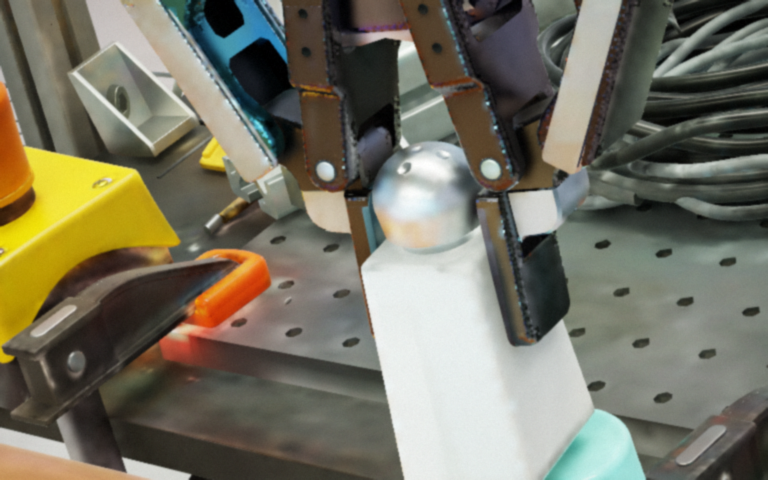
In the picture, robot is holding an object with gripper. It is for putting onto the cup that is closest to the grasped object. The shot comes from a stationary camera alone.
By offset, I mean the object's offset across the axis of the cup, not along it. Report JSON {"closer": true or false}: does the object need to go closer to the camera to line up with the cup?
{"closer": false}
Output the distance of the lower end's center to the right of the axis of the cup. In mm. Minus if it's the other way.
-10.8
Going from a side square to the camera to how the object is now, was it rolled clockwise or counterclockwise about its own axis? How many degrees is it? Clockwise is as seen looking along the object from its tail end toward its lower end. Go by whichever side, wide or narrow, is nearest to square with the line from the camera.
clockwise, 35°
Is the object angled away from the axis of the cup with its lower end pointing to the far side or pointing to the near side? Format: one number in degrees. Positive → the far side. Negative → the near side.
-1
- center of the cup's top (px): [549, 448]
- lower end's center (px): [501, 448]
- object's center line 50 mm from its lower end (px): [449, 263]
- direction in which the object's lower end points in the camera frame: [0.25, 0.87, 0.43]
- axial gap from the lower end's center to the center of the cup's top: 5.1 mm
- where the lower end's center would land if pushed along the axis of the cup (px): [506, 466]
